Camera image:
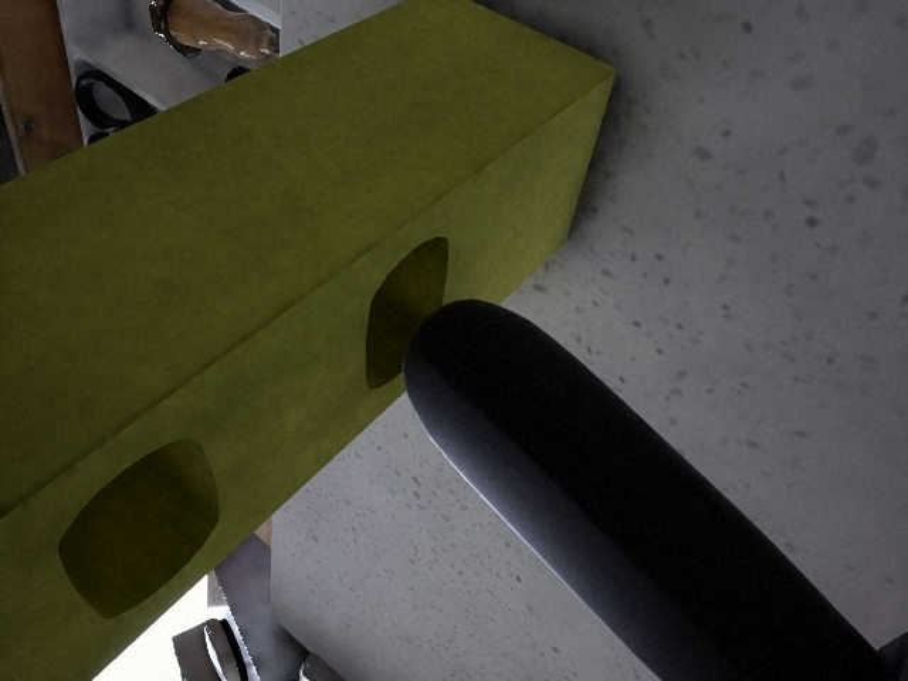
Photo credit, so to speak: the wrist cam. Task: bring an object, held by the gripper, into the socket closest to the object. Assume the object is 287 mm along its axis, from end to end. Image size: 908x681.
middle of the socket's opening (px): (407, 316)
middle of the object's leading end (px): (422, 325)
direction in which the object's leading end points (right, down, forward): [-0.68, -0.66, 0.33]
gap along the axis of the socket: 3.1 mm
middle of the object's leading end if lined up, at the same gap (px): (421, 325)
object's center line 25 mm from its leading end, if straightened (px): (540, 403)
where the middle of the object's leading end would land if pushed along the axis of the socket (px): (409, 316)
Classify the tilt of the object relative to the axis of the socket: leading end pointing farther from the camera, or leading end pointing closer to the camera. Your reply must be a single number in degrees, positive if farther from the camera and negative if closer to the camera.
0
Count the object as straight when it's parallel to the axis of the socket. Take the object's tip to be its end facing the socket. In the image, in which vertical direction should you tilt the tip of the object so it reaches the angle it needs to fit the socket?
Down
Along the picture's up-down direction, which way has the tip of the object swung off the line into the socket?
Upward
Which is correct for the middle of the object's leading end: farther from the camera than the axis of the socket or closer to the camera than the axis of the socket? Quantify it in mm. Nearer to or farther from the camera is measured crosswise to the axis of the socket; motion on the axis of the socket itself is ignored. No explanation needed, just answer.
0.7 mm farther
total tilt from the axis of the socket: 10°
